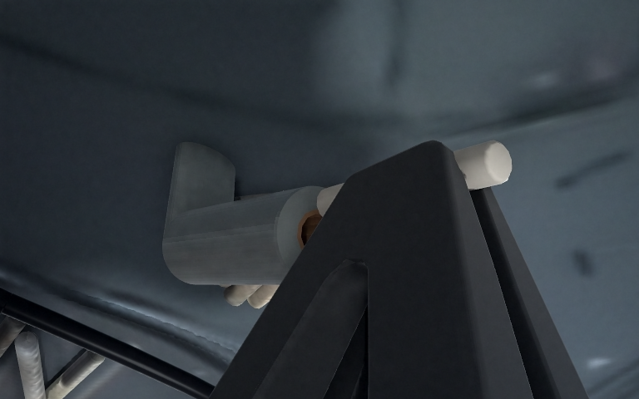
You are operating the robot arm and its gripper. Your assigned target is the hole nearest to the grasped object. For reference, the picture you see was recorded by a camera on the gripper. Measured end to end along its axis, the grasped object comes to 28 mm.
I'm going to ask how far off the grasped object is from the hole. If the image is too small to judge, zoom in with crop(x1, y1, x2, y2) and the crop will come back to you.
crop(230, 89, 540, 399)
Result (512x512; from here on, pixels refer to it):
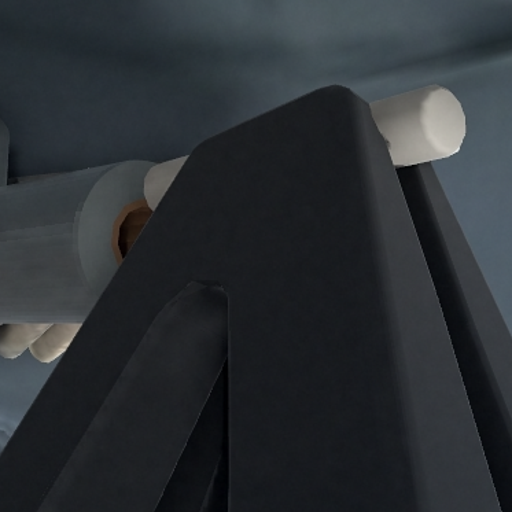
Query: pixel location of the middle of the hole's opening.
[146, 240]
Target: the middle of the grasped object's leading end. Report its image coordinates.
[162, 191]
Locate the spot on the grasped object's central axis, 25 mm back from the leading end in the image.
[408, 128]
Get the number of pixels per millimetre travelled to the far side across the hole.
9.7
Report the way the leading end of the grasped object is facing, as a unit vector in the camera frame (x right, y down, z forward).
[-0.62, 0.17, 0.77]
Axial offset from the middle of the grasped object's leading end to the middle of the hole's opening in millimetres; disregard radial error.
2.9 mm
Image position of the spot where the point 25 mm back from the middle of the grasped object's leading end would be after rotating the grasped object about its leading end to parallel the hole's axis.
[400, 154]
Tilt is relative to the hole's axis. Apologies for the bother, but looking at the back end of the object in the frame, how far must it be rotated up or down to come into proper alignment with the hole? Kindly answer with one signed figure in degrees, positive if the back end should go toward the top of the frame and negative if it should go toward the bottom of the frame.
-4°
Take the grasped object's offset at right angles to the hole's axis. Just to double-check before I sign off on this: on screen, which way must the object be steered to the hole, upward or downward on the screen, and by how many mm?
Downward, 3.8 mm
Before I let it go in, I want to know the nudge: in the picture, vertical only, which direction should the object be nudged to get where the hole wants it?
Down
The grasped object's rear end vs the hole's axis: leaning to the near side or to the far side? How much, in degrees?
Far side, 3 degrees
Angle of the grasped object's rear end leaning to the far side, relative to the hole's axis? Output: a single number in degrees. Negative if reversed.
3
